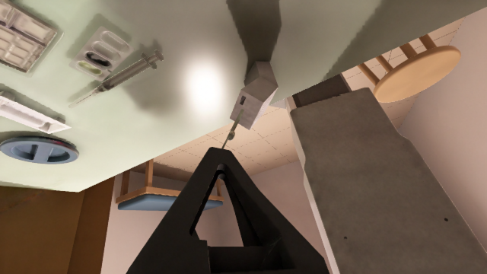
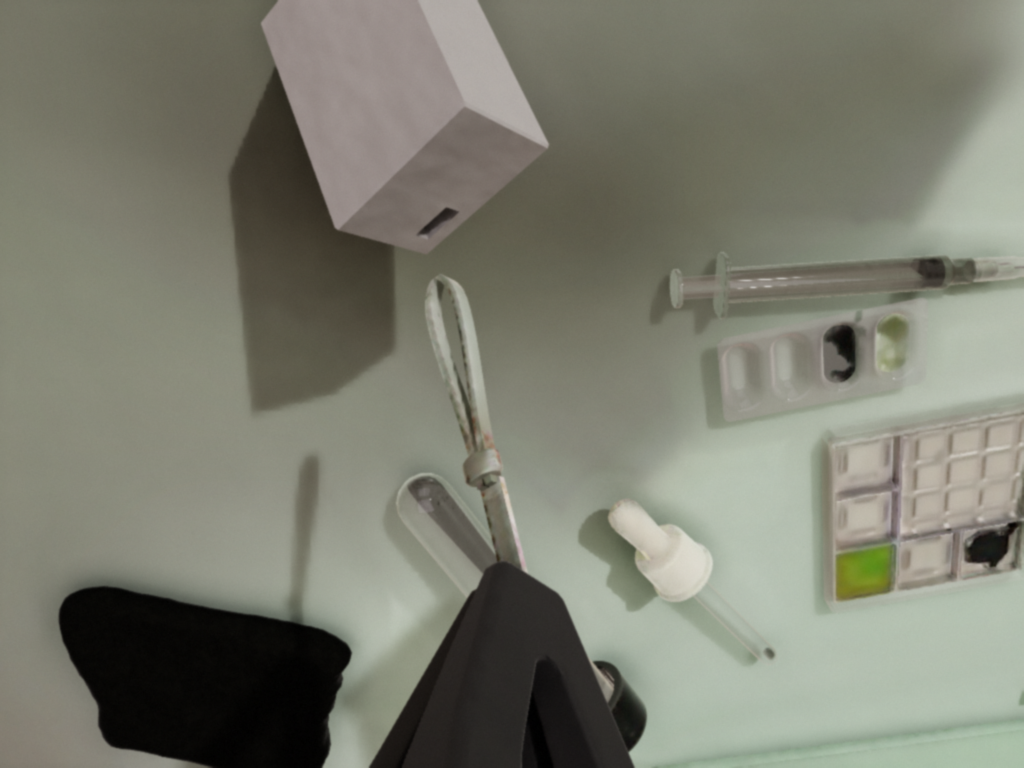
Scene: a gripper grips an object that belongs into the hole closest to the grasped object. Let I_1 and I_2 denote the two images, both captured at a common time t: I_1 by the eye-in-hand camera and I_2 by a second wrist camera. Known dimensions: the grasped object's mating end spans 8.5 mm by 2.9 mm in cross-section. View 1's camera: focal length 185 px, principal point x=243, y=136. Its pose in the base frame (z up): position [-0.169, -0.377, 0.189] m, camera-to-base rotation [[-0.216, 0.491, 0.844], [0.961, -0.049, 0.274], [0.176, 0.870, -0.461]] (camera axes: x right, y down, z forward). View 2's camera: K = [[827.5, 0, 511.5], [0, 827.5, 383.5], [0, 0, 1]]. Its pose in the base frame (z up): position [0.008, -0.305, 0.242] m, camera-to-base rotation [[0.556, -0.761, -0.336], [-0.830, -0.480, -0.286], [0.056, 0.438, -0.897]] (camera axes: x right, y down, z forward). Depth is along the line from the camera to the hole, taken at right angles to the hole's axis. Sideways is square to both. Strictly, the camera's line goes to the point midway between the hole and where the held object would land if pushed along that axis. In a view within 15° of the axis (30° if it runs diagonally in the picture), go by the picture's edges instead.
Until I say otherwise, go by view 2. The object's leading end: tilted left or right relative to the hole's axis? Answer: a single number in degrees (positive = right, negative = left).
7
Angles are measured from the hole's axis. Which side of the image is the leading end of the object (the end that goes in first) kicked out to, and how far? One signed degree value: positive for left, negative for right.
-7°
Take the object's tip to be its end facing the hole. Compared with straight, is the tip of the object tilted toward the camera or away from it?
The tip is tilted 9° away from the camera.
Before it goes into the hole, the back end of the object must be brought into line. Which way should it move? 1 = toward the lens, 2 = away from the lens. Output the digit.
2
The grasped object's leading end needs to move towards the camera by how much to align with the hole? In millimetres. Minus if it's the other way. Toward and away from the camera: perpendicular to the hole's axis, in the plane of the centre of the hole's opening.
-6.6
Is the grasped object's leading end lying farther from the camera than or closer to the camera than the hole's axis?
Closer
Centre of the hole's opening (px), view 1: x=242, y=100
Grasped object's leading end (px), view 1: x=242, y=110
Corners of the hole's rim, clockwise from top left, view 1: x=242, y=95, x=246, y=97, x=242, y=105, x=239, y=103
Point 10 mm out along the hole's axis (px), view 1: x=238, y=103
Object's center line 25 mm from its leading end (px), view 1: x=235, y=124
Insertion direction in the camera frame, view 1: [0.40, -0.48, 0.78]
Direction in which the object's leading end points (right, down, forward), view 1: [0.22, -0.57, 0.79]
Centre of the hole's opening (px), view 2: x=437, y=223
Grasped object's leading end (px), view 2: x=439, y=280
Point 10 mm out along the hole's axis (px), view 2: x=453, y=263
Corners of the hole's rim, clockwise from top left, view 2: x=415, y=235, x=446, y=207, x=459, y=211, x=428, y=239
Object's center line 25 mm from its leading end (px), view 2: x=466, y=390
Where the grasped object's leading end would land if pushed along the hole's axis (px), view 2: x=412, y=213
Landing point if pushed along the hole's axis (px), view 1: x=249, y=104
